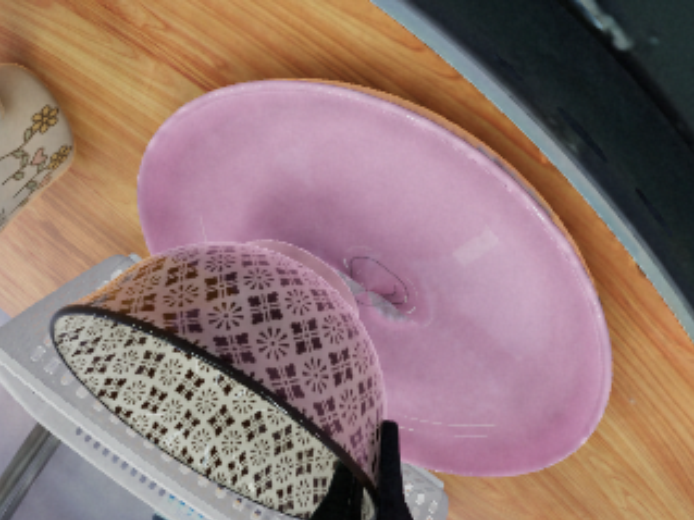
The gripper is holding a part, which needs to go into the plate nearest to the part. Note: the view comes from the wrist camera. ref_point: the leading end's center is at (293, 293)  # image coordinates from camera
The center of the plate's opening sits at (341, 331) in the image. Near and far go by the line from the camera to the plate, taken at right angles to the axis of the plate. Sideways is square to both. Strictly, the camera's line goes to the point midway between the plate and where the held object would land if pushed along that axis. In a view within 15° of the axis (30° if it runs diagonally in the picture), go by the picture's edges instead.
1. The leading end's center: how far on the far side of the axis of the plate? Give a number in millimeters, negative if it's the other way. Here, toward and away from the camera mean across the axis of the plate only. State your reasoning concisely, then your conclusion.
Leading end at (293, 293), plate at (341, 331)
Gap along the axis ≈ 3.8 mm
Pushed straight in, it lands at (299, 285)
Its miss has a component of 12.8 px nearer to the camera
Scale that way ≈ 1.41 px/mm
Offset = 12.8 / 1.41 = 9.1 mm
=> -9.1

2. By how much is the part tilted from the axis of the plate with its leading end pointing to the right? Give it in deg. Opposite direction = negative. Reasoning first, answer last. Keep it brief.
Leading end at (293, 293)
50 mm back along its center line: (221, 406)
If it were straight, that would be at (212, 402)
The difference has a component of 9.9 px to the right
At about 3.13 px/mm, that's 9.9 / 3.13 = 3.2 mm
Its rear end leans asin(3.2 / 50) = 4° that way, so its leading end points to the left
=> -4

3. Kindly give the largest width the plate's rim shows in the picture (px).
513 px

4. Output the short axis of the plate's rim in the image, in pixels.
303 px

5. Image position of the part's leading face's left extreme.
(233, 255)

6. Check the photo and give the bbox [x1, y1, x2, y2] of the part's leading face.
[232, 238, 360, 340]

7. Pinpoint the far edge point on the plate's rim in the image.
(281, 399)

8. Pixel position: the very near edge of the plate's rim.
(488, 172)

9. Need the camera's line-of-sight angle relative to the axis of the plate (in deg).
59°
